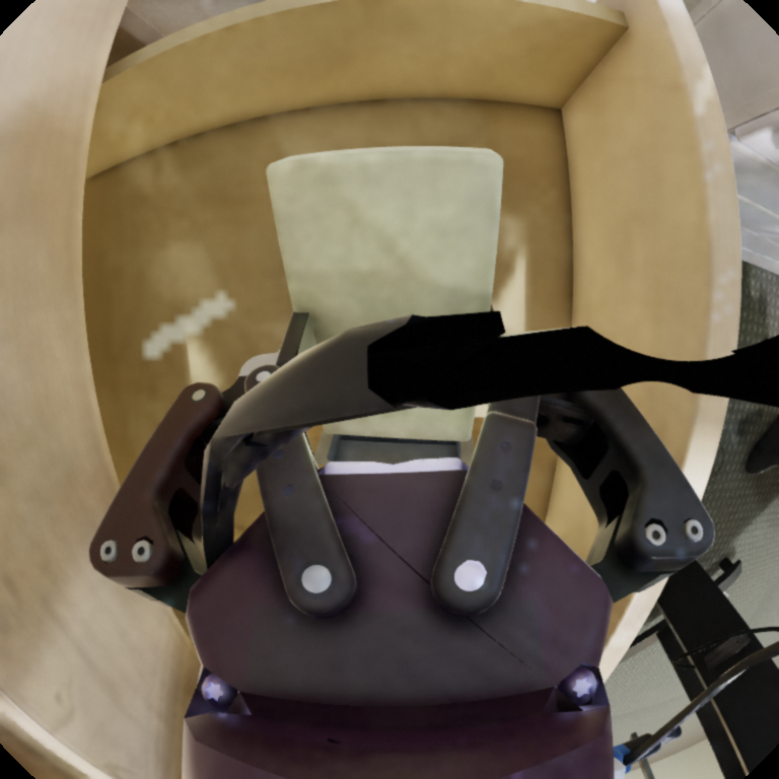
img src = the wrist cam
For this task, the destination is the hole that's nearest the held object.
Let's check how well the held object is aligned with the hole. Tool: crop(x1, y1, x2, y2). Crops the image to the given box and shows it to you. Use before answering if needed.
crop(90, 50, 570, 530)
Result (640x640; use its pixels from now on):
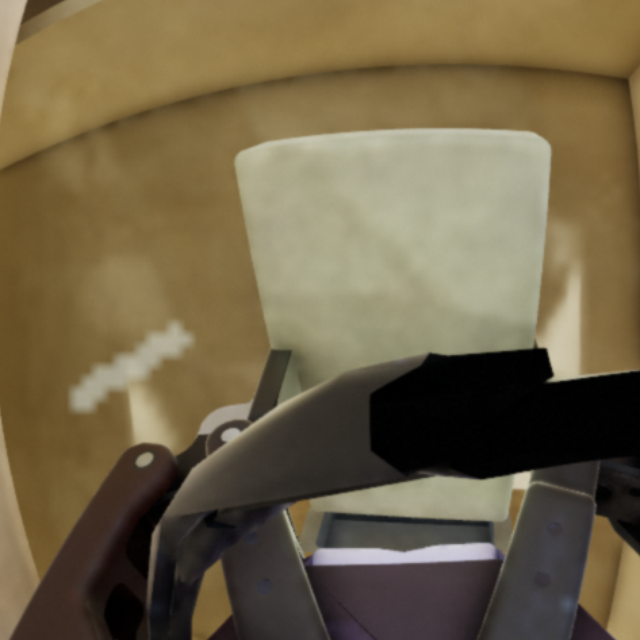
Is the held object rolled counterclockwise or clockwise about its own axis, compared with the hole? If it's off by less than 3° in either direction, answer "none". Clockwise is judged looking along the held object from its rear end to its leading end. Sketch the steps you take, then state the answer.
Across its leading end, its midline runs from (319, 489) to (505, 499)
Matched to the hole, that would run from (318, 490) to (505, 498)
So it's rolled about 1° clockwise
Answer: none
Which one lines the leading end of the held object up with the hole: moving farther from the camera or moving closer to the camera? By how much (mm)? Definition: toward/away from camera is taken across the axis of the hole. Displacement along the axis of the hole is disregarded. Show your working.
Leading end at (410, 494), hole at (406, 528)
Gap along the axis ≈ 22.0 mm
Pushed straight in, it lands at (412, 535)
Its miss has a component of 6.9 px closer to the camera
Scale that way ≈ 2.0 px/mm
Offset = 6.9 / 2.0 = 3.4 mm
Answer: farther, 3.4 mm
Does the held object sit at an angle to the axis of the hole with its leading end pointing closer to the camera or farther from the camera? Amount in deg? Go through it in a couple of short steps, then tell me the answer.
If it were straight, the held object would be seen about 45° from end-on
It's seen about 42° from end-on
Its rear end leans 45 - 42 = 3° closer to the camera, so its leading end points farther from the camera
Answer: farther, 3°
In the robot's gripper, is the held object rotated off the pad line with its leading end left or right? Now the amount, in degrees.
0°
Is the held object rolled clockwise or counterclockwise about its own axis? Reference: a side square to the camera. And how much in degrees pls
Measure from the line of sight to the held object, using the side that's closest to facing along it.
clockwise, 8°
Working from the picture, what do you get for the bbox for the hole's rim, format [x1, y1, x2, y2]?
[314, 501, 494, 557]
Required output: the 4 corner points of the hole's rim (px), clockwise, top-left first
(327, 501), (493, 508), (494, 557), (314, 547)
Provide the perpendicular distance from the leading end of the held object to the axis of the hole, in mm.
4.2 mm
